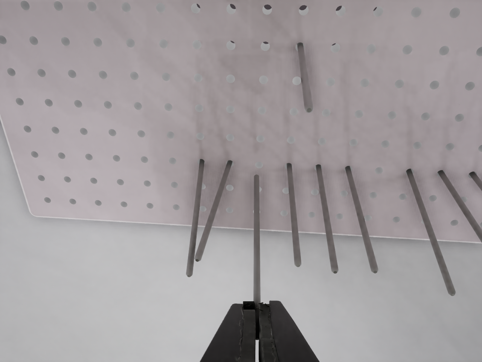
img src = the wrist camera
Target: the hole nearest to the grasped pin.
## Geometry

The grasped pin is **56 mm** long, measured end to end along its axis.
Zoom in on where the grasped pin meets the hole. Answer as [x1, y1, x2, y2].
[190, 140, 300, 250]
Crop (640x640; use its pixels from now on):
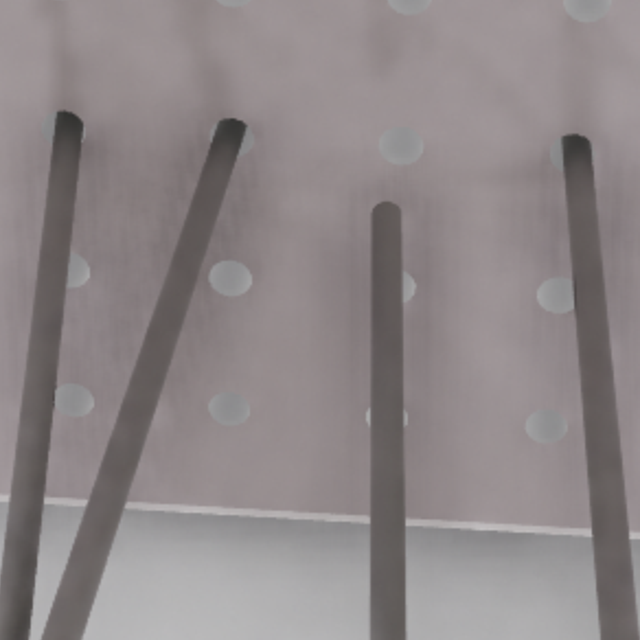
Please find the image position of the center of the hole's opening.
(401, 146)
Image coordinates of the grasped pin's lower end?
(386, 206)
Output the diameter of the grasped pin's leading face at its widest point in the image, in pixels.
31 px
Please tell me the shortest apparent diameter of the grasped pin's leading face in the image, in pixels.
23 px
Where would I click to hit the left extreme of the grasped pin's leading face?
(371, 205)
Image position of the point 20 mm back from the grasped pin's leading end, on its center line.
(387, 469)
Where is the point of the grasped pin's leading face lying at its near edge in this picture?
(388, 195)
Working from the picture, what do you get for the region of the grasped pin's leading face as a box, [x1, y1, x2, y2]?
[371, 195, 401, 218]
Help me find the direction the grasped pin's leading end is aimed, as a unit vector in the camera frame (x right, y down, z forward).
[0.03, -0.66, 0.76]
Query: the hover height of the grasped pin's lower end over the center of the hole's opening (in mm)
6.9 mm
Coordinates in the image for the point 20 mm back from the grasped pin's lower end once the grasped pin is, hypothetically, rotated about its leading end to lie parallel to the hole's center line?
(362, 419)
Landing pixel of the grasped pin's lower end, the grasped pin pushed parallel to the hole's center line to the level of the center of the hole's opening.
(393, 145)
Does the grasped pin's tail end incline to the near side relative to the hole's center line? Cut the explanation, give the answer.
No
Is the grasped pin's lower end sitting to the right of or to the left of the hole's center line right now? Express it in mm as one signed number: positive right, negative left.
-0.4
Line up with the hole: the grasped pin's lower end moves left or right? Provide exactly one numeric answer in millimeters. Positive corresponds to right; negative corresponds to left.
0.4
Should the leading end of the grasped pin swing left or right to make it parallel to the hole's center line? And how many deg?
Right, 4°
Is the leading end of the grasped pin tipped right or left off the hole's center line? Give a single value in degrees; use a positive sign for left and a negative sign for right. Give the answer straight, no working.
4
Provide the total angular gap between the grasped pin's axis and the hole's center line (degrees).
10°
